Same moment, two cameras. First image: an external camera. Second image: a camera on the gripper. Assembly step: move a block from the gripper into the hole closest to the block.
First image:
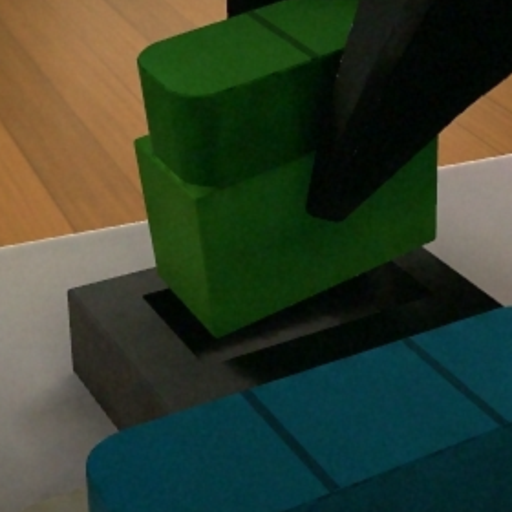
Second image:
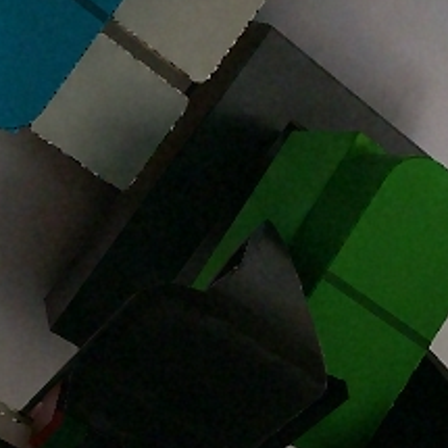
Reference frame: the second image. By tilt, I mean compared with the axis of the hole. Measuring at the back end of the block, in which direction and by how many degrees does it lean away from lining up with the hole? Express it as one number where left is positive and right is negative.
-3.8°

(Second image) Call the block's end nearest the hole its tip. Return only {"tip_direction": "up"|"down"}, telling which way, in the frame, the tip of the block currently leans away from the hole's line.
{"tip_direction": "down"}

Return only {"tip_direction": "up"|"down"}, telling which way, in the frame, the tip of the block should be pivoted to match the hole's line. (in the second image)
{"tip_direction": "up"}

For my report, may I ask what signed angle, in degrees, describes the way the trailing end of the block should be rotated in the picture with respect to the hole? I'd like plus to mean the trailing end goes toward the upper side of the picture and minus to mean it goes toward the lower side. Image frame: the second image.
-8.7°

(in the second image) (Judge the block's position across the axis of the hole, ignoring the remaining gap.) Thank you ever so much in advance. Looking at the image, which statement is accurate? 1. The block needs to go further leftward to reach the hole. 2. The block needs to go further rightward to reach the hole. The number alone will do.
2

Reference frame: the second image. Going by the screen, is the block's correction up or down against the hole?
The correction is down on the screen.

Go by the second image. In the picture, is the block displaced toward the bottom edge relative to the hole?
No
